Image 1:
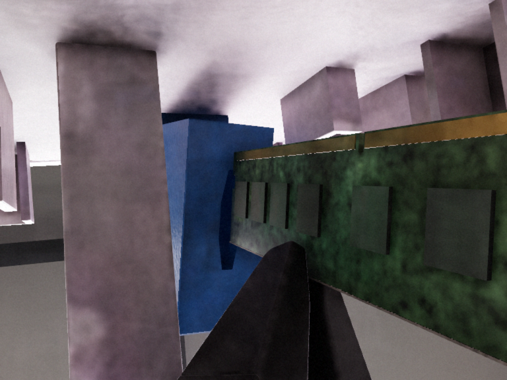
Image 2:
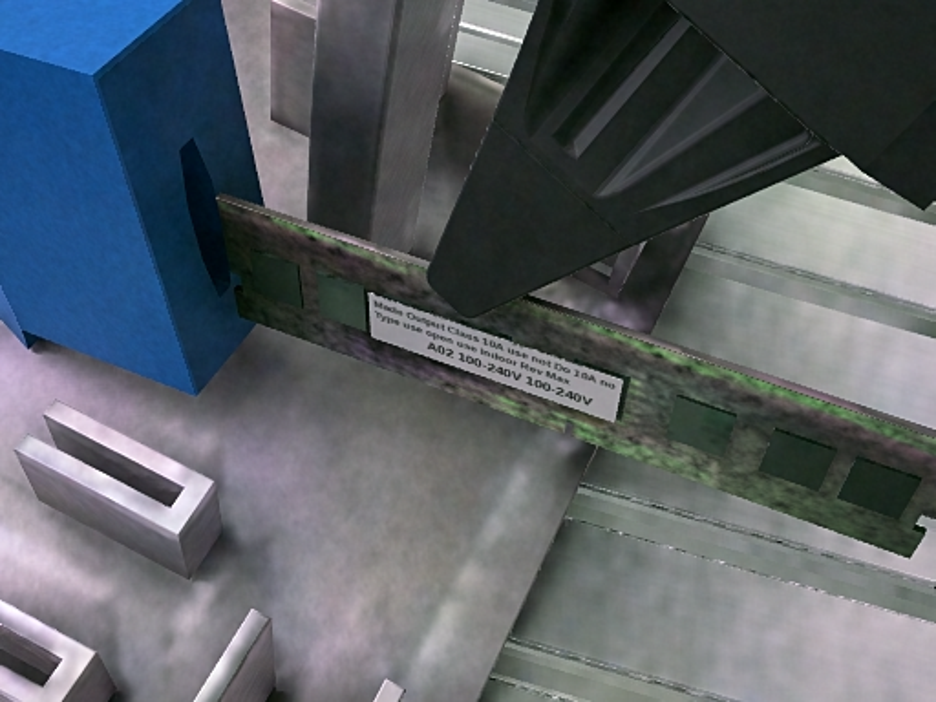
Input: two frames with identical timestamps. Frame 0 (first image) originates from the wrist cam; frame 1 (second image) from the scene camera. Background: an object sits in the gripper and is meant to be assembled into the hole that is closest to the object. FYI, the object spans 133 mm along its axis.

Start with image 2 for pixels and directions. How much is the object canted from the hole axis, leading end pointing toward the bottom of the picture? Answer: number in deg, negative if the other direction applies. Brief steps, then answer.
Leading end at (229, 257)
50 mm back along its center line: (469, 341)
If it were straight, that would be at (465, 336)
The difference has a component of 3.6 px toward the bottom of the picture
At about 5.61 px/mm, that's 3.6 / 5.61 = 0.6 mm
Its back end leans asin(0.6 / 50) = 1° that way, so its leading end points toward the top of the picture
So: -1
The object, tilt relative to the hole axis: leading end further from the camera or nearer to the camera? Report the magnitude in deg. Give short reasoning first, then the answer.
Leading end at (229, 257)
50 mm back along its center line: (469, 341)
If it were straight, that would be at (465, 336)
The difference has a component of 6.2 px further from the camera
At about 1.77 px/mm, that's 6.2 / 1.77 = 3.5 mm
Its back end leans asin(3.5 / 50) = 4° that way, so its leading end points nearer to the camera
So: 4° nearer
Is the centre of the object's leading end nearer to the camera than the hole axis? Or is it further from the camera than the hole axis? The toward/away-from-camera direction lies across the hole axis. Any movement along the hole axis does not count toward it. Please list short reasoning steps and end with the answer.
Image 2: leading end at (229, 257), hole at (207, 221)
Image 1: leading end at (233, 197), hole at (230, 220)
Let g be the gap along the axis, d the offset away from image 2's camera, and s the offset downward in image 2
s ≈ 5.1 mm
In image 2 it looks 5.9 mm out along the axis: 0.84 g + 0.54 d - 0.01 s = 5.9
In image 1 it looks -2.1 mm out along the axis: 0.4 g - 0.81 d + 0.43 s = -2.1
Solving: g = 2.8 mm, d = 6.7 mm
So: further
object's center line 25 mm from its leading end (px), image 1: (262, 201)
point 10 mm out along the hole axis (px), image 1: (241, 225)
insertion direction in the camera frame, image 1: [-0.42, -0.09, 0.90]
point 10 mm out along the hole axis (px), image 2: (252, 236)
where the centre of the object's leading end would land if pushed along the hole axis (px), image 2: (217, 253)
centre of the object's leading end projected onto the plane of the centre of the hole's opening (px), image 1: (230, 196)
